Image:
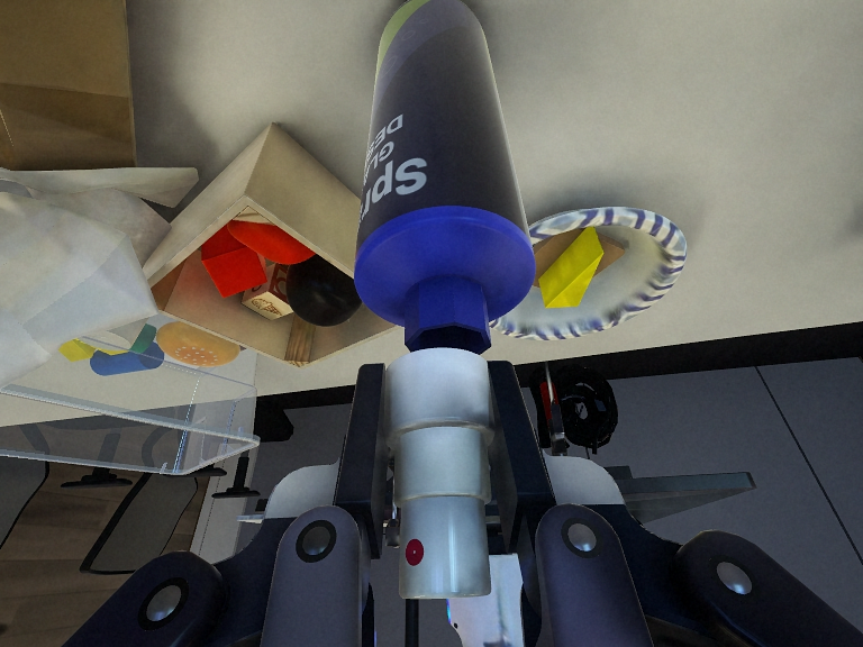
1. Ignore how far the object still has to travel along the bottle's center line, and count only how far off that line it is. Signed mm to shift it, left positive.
-3.1 mm
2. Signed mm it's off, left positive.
3.1 mm
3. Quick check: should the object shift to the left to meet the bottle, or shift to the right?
It should shift to the right.
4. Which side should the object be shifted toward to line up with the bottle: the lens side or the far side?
the lens side
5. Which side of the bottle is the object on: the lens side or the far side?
the far side
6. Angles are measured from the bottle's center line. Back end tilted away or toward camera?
toward
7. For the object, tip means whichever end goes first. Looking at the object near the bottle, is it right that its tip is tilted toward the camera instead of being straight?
No
